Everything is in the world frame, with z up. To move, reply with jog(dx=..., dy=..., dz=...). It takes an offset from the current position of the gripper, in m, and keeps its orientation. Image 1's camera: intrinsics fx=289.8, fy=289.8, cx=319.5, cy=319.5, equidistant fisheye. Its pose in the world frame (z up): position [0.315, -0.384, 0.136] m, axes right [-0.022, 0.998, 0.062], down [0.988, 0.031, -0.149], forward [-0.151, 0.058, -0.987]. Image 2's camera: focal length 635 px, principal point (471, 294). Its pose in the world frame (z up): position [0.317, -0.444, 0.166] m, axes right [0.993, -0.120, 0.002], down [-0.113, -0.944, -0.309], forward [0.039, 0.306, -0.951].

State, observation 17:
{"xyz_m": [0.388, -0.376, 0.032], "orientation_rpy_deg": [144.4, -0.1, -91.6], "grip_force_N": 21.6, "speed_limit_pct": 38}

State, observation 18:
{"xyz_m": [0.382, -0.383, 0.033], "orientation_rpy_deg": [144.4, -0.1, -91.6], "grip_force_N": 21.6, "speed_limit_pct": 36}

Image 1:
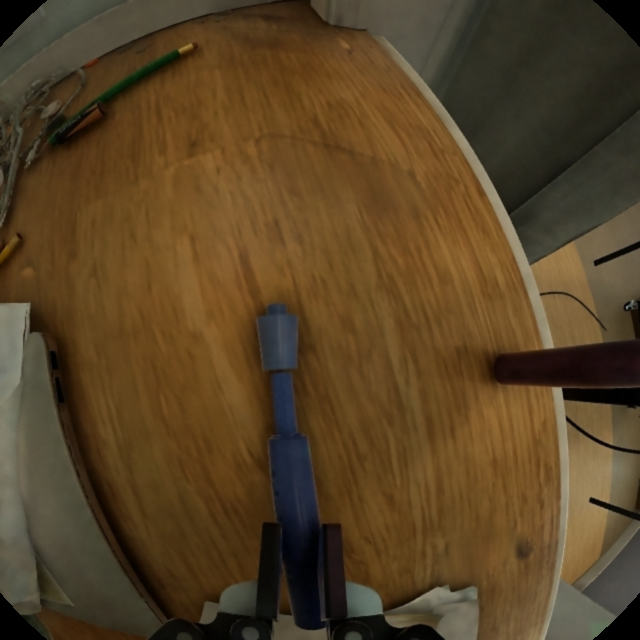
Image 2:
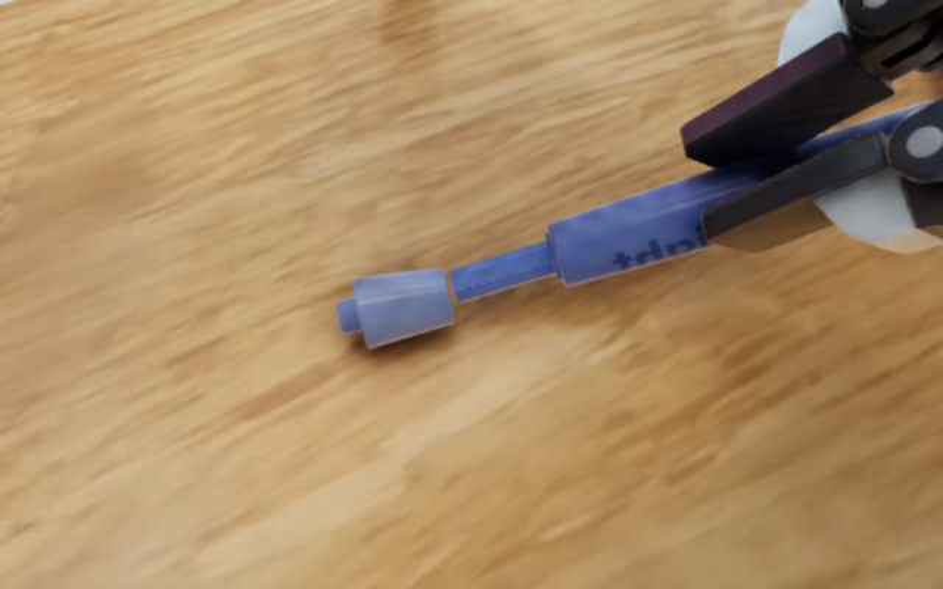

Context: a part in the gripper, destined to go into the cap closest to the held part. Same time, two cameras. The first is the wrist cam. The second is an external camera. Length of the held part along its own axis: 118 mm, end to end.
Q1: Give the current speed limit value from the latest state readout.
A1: 36%
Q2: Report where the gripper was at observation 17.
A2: [0.388, -0.376, 0.032]
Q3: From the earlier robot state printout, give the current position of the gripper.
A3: [0.382, -0.383, 0.033]
